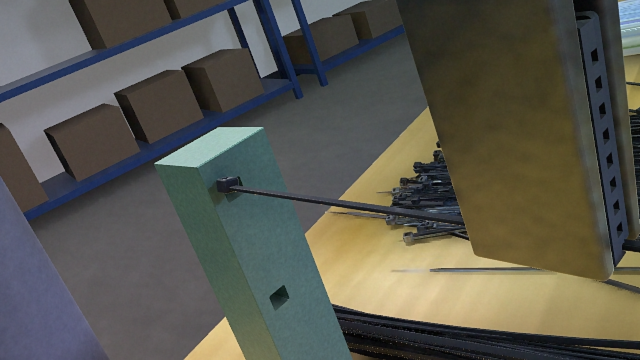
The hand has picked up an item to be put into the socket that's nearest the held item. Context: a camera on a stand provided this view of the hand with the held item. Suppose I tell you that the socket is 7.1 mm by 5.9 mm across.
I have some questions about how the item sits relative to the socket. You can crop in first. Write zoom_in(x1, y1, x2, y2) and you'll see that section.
zoom_in(170, 130, 280, 240)
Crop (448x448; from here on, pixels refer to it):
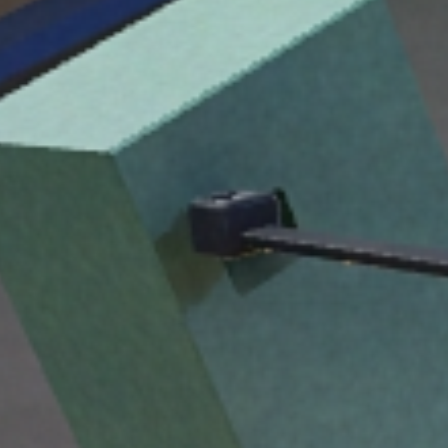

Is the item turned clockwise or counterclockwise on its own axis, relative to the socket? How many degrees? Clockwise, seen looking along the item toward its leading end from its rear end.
clockwise, 17°

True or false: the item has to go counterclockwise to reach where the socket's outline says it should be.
True.

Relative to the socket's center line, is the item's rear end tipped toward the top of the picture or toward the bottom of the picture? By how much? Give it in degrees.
down, 1°

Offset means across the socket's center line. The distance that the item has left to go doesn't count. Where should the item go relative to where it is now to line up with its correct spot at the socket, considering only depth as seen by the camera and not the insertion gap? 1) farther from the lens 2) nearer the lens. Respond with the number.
1

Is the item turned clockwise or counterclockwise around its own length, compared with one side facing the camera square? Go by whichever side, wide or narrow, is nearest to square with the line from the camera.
counterclockwise
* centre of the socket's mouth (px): (260, 241)
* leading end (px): (214, 220)
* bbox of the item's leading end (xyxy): [181, 187, 247, 253]
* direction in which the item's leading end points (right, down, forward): [-0.67, -0.07, 0.74]

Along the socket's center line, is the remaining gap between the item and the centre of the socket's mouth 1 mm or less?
yes
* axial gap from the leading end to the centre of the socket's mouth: 0 mm
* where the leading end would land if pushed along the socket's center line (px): (211, 220)
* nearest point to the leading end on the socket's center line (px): (263, 242)
